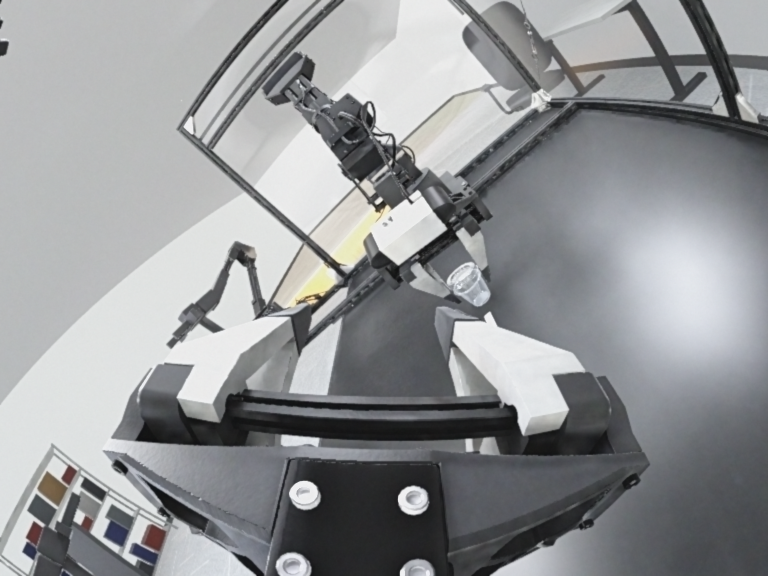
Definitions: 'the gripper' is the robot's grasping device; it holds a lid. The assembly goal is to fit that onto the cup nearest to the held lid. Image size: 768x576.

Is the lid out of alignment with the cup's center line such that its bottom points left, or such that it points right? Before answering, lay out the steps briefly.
Bottom at [463, 277]
10 mm back along its center line: [459, 271]
If it were straight, that would be at [458, 272]
The difference has a component of 0.7 px right
At about 0.78 px/mm, that's 0.7 / 0.78 = 0.9 mm
Its rear end leans asin(0.9 / 10) = 5° that way, so its bottom points left
Final answer: Left
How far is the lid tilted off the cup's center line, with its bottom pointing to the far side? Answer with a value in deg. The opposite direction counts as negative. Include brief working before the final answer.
If it were straight, the lid would be seen about 61° from end-on
It's seen about 69° from end-on
Its rear end leans 69 - 61 = 8° to the far side, so its bottom points to the near side
Final answer: -8
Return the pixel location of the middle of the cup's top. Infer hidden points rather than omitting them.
[466, 281]
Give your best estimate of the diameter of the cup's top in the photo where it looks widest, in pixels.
34
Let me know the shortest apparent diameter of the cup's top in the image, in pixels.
17
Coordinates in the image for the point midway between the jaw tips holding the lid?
[474, 291]
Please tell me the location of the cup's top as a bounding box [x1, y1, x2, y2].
[453, 268, 480, 294]
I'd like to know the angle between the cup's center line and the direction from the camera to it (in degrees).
60
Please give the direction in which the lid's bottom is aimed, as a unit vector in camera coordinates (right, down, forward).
[0.64, 0.73, 0.24]
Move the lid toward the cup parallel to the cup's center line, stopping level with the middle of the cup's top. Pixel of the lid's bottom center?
[465, 279]
